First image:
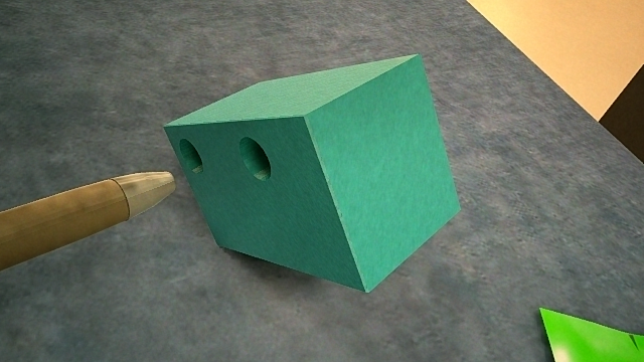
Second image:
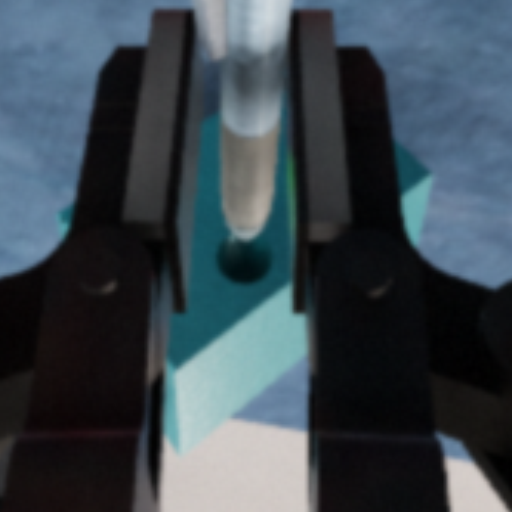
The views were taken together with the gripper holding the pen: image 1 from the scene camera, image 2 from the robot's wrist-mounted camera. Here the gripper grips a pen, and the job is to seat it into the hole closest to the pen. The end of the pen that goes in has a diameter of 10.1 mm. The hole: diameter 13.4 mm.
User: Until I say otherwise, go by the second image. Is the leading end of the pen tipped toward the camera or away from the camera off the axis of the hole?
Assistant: away

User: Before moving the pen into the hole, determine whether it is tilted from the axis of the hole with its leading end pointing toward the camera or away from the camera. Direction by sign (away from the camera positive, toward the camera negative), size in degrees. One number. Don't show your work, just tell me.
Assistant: 12
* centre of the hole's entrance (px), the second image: (244, 257)
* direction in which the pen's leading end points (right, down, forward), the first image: [0.65, -0.31, 0.69]
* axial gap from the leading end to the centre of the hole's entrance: 26.1 mm
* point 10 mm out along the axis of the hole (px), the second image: (245, 233)

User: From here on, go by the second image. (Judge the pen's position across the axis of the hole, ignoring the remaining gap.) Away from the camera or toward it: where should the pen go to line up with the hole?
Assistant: Away from it
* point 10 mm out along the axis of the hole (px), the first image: (225, 175)
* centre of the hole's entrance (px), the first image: (254, 159)
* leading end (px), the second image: (245, 229)
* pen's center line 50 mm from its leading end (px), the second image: (250, 123)
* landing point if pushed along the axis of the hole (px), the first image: (257, 135)
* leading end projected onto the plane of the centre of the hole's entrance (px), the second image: (244, 293)
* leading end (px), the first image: (171, 180)
